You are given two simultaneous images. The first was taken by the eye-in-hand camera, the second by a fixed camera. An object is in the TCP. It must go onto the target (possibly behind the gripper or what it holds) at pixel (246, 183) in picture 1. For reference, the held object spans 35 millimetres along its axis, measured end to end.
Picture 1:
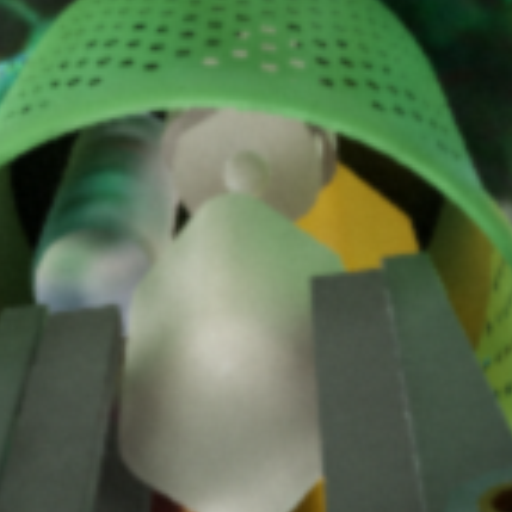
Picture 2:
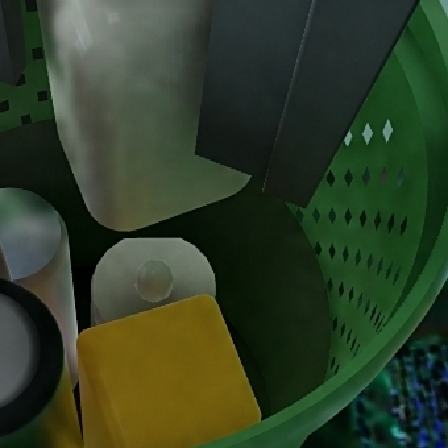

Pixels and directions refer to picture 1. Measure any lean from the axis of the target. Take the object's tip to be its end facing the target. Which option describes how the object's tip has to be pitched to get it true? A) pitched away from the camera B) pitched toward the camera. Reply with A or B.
A

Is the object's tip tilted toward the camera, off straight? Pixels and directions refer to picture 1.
Yes.

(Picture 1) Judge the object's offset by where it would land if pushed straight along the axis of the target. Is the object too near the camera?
No

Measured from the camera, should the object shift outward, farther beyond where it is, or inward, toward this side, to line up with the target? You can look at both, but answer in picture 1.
Inward
